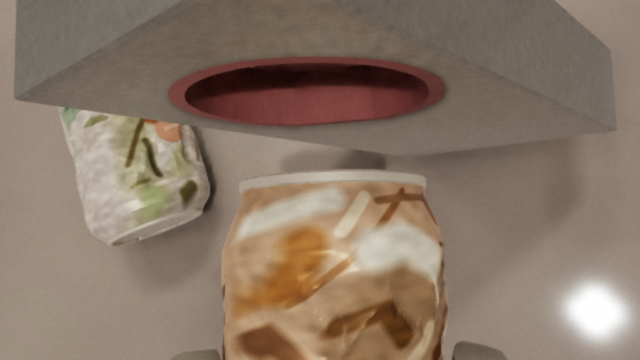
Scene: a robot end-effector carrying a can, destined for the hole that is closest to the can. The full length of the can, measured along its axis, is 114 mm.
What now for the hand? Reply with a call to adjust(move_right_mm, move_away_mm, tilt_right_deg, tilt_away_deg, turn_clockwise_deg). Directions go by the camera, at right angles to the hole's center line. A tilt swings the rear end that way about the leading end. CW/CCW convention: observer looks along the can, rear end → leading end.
adjust(-6.2, -15.6, 0, 1, 0)

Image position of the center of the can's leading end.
(332, 181)

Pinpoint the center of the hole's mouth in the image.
(308, 100)

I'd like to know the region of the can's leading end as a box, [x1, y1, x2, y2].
[239, 168, 425, 190]

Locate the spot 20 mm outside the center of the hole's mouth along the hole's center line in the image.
(309, 173)

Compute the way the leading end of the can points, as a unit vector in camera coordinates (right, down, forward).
[-0.03, -0.99, 0.11]

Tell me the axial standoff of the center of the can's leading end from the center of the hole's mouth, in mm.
21 mm

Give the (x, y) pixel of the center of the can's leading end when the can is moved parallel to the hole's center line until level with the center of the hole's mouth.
(330, 112)

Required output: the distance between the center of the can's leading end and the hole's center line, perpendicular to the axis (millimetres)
17 mm
